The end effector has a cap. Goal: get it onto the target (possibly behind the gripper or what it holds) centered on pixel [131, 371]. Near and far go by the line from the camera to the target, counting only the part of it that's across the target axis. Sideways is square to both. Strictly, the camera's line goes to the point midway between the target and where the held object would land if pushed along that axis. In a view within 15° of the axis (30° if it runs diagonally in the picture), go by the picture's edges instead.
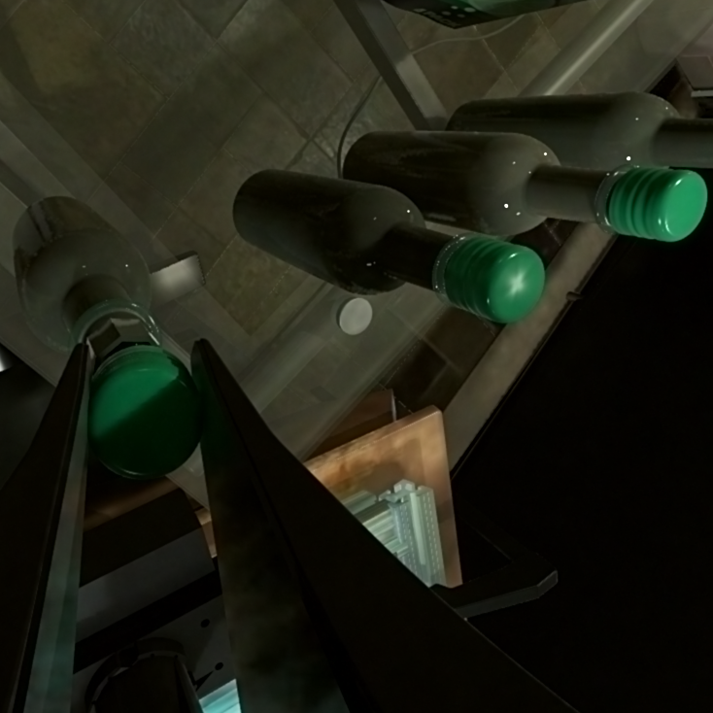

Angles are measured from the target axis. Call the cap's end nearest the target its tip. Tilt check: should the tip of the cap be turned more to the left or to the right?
left
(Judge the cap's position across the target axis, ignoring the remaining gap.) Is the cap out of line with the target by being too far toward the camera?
No
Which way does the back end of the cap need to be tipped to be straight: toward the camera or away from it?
The back end needs to be tipped away from the camera.
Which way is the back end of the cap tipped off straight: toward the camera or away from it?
The back end is tipped toward the camera.
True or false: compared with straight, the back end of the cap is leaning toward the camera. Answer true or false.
true
